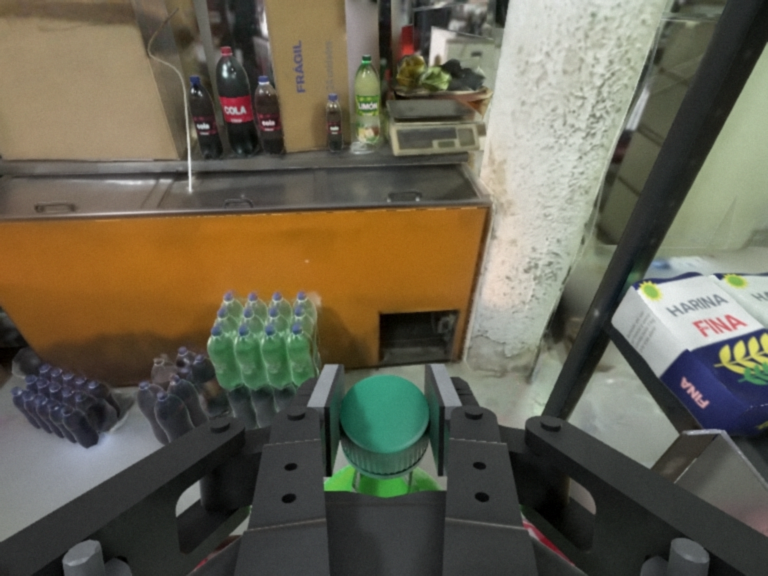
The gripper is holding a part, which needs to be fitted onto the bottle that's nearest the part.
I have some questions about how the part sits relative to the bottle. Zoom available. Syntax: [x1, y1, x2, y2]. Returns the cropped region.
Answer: [250, 386, 440, 576]
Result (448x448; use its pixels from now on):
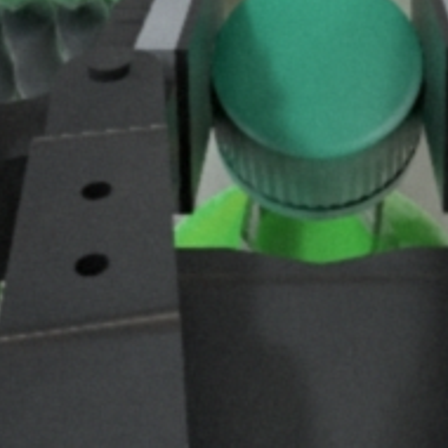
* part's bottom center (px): (317,117)
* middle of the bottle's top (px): (313,216)
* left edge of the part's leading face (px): (214,115)
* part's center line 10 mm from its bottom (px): (317,80)
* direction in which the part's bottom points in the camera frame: [0.00, 0.77, 0.64]
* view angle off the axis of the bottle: 27 deg
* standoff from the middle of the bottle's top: 35.3 mm
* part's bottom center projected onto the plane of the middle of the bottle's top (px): (314,233)
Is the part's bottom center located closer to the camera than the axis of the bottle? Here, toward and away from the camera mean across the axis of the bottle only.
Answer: yes
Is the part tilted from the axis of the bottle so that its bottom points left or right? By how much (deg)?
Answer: 1 deg right
